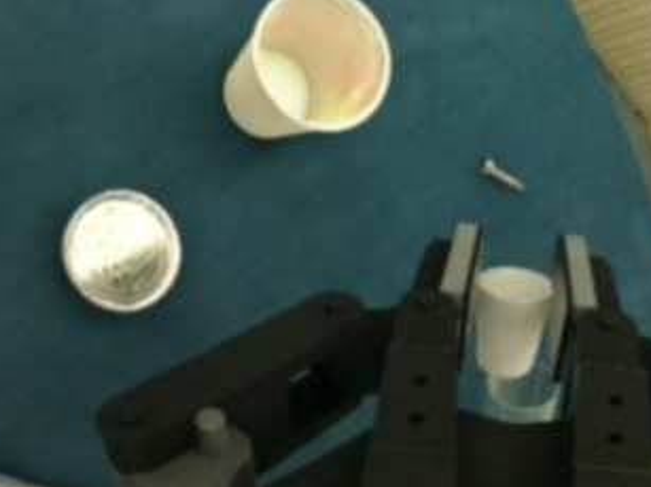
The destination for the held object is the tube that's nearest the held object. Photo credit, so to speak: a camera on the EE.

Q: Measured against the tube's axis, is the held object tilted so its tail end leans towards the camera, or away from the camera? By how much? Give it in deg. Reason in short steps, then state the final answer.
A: Leading end at (503, 364)
20 mm back along its center line: (513, 302)
If it were straight, that would be at (512, 311)
The difference has a component of 9.9 px away from the camera
At about 2.37 px/mm, that's 9.9 / 2.37 = 4.2 mm
Its tail end leans asin(4.2 / 20) = 12° that way, so its leading end points towards the camera
Answer: 12° away

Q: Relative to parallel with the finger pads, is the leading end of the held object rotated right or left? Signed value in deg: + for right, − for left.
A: 0

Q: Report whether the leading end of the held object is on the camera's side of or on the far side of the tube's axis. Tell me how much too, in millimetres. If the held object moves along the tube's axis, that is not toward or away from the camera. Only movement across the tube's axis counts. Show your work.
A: Leading end at (503, 364), tube at (523, 382)
Gap along the axis ≈ 6.1 mm
Pushed straight in, it lands at (501, 378)
Its miss has a component of 0.5 px away from the camera
Scale that way ≈ 2.46 px/mm
Offset = 0.5 / 2.46 = 0.2 mm
Answer: 0.2 mm to the far side

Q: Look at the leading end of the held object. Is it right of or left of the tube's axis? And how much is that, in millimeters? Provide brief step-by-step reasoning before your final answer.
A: Leading end at (503, 364), tube at (523, 382)
Gap along the axis ≈ 6.1 mm
Pushed straight in, it lands at (501, 378)
Its miss has a component of 22.3 px left
Scale that way ≈ 3.51 px/mm
Offset = 22.3 / 3.51 = 6.4 mm
Answer: 6.4 mm left
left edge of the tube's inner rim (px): (491, 377)
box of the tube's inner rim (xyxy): [490, 360, 555, 406]
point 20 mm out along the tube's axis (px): (532, 332)
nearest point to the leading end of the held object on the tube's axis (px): (526, 368)
